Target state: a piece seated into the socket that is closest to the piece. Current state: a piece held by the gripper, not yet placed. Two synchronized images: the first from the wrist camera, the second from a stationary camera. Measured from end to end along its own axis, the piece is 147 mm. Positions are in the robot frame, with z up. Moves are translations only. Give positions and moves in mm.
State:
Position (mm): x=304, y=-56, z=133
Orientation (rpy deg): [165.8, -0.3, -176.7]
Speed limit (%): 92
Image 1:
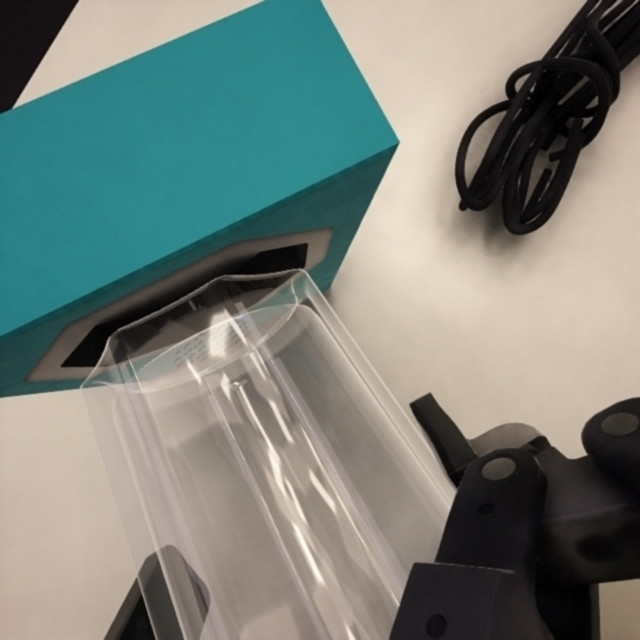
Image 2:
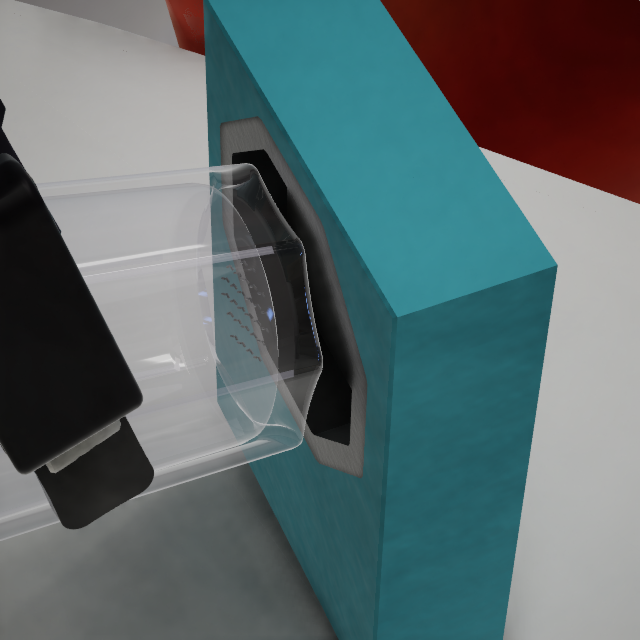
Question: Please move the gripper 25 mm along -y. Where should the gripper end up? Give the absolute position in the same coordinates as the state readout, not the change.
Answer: x=304, y=-81, z=133
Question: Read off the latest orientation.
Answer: [165.8, -0.3, -176.7]
